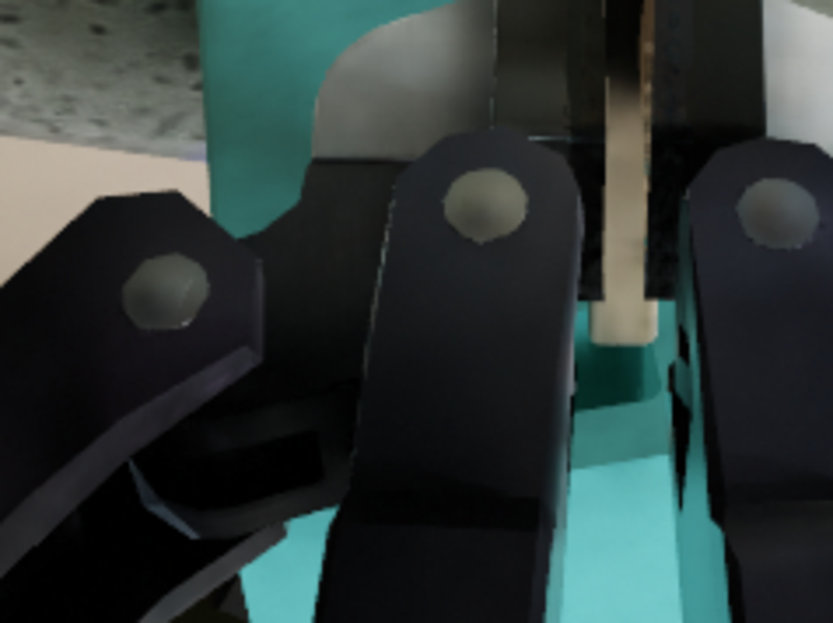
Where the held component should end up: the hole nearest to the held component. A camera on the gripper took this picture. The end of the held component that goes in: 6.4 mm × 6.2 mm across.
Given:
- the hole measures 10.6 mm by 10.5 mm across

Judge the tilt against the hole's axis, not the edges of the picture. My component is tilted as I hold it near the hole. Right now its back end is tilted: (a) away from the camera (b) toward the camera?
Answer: b
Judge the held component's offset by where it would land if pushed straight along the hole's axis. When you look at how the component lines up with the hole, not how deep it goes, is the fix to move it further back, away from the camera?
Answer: No
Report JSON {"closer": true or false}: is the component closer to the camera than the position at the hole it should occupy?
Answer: {"closer": false}
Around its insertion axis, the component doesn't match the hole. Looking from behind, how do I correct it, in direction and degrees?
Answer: Counter-clockwise by 10°
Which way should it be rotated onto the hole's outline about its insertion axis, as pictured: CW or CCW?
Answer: CCW
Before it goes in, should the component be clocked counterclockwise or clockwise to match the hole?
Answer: counterclockwise
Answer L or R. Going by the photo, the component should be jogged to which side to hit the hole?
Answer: L
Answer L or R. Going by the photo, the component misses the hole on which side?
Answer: R
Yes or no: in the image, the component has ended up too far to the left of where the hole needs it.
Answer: No
